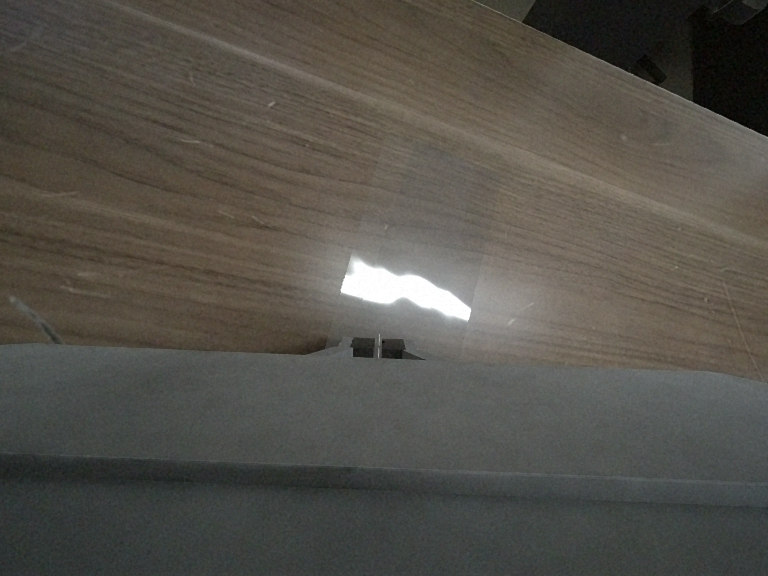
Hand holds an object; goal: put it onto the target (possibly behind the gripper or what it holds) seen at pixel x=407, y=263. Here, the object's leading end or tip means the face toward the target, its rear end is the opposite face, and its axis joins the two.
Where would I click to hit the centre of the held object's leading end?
[429, 267]

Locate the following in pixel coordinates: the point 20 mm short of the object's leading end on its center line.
[445, 257]

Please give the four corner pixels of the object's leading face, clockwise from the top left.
[417, 136], [501, 175], [444, 421], [332, 390]

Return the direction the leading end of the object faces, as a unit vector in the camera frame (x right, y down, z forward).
[-0.21, 0.15, 0.96]

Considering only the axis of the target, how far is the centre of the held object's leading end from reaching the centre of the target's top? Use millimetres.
2.6 mm

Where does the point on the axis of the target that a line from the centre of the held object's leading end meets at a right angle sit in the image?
[409, 262]

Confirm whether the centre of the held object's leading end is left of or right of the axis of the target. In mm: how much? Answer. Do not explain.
11.9 mm right

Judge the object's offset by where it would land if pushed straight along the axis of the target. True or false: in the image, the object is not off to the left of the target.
True

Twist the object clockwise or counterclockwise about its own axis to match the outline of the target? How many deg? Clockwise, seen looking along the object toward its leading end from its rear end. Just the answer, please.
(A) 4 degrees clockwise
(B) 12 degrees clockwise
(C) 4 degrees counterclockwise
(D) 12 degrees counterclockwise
C

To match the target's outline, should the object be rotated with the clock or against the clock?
against

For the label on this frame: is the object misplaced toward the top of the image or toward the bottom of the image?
Bottom

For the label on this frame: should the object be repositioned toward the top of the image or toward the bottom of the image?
Top
